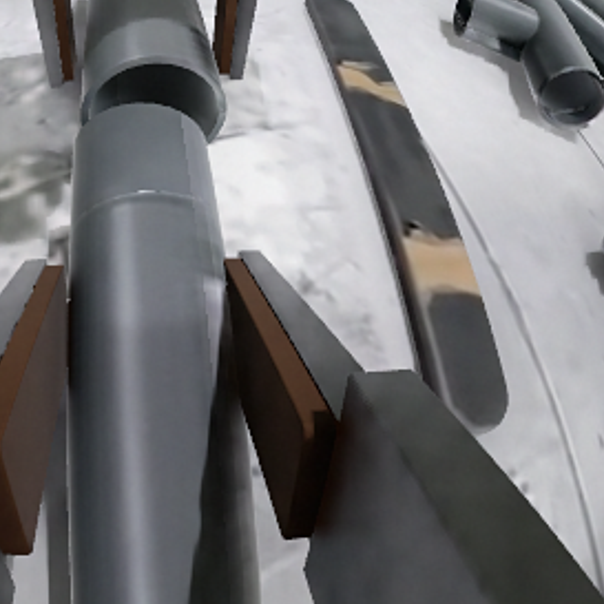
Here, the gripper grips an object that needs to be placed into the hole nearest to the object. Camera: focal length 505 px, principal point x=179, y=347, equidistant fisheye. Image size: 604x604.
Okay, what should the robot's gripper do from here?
Move the object 3.6 mm to the right and 3.2 mm further from the camera. Then slide it straight in.

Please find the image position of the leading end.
x=140, y=152

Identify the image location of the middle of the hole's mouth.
x=153, y=114

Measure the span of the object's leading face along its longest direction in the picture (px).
134 px

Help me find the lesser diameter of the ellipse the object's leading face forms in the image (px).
92 px

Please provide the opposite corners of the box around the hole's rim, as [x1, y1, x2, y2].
[89, 61, 218, 158]

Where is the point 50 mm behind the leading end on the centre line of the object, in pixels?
x=148, y=394

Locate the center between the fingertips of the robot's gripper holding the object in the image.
x=144, y=301

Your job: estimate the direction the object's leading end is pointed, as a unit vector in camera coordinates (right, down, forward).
[-0.06, -0.92, 0.38]

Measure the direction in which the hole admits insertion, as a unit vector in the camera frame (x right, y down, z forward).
[-0.10, -0.91, 0.39]

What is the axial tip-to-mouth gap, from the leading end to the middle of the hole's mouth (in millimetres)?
15.5 mm

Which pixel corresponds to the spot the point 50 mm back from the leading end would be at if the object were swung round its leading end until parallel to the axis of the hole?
x=159, y=392

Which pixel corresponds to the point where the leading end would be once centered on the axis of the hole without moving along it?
x=158, y=162

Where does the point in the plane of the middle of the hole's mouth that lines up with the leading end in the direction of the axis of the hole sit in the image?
x=136, y=105
